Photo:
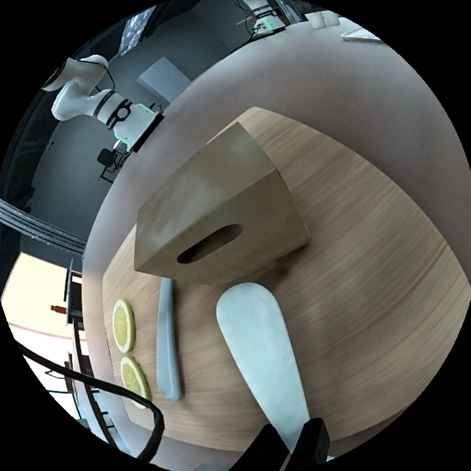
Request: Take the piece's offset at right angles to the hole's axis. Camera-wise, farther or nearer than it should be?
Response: Farther

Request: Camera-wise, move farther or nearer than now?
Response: Nearer

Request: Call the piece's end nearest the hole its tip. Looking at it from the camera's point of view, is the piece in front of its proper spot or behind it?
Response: behind

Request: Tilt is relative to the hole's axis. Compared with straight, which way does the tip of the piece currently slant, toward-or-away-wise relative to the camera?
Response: Toward the camera

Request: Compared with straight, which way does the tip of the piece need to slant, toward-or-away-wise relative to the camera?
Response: Away from the camera

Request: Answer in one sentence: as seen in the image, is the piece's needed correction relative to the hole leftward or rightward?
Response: Its needed correction is leftward.

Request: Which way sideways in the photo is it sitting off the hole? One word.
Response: right

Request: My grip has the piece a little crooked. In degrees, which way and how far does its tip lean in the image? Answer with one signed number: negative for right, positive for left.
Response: 4°

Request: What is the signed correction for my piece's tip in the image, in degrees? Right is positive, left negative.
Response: 4°

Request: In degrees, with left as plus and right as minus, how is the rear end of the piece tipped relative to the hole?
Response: -4°
